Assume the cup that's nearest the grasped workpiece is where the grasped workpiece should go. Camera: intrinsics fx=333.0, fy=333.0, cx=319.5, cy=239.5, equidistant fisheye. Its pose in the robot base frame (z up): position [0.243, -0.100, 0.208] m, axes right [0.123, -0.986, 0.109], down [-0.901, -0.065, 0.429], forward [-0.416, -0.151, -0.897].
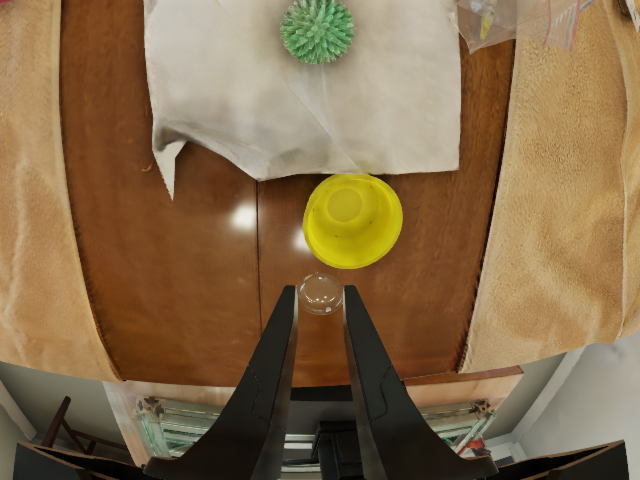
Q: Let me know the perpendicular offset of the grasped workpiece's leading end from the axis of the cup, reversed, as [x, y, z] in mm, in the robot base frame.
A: [1.5, -27.3, 0.0]

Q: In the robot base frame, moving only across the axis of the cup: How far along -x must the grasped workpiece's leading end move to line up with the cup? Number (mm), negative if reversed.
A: -1.5

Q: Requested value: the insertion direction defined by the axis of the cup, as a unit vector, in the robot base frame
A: [0.00, 0.00, -1.00]

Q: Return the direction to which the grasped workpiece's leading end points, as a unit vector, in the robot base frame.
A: [0.01, -0.06, -1.00]

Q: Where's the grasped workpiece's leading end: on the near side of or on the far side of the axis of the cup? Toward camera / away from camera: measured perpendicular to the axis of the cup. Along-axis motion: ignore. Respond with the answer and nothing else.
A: near side

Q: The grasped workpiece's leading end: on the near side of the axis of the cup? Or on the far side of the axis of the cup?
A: near side

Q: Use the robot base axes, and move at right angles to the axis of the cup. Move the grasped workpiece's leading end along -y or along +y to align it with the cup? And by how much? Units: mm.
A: 27.3 mm -y

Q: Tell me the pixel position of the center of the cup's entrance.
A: (354, 225)

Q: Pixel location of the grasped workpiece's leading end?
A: (320, 290)

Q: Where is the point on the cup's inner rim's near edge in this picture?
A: (340, 181)

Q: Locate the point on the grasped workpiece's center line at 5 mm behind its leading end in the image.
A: (320, 297)

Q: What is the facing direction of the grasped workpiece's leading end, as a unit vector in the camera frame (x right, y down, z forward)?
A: [-0.05, -0.43, 0.90]

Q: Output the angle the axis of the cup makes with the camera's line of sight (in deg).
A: 26.0

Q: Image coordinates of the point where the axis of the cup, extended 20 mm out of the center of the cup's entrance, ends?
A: (362, 239)

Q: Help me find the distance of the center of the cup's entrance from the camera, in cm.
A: 19.2 cm

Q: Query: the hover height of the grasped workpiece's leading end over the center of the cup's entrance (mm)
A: 66.4

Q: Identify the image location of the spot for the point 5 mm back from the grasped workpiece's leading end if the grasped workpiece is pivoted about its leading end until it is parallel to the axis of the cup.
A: (321, 297)

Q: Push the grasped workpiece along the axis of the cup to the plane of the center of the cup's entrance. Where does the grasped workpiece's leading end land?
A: (307, 223)
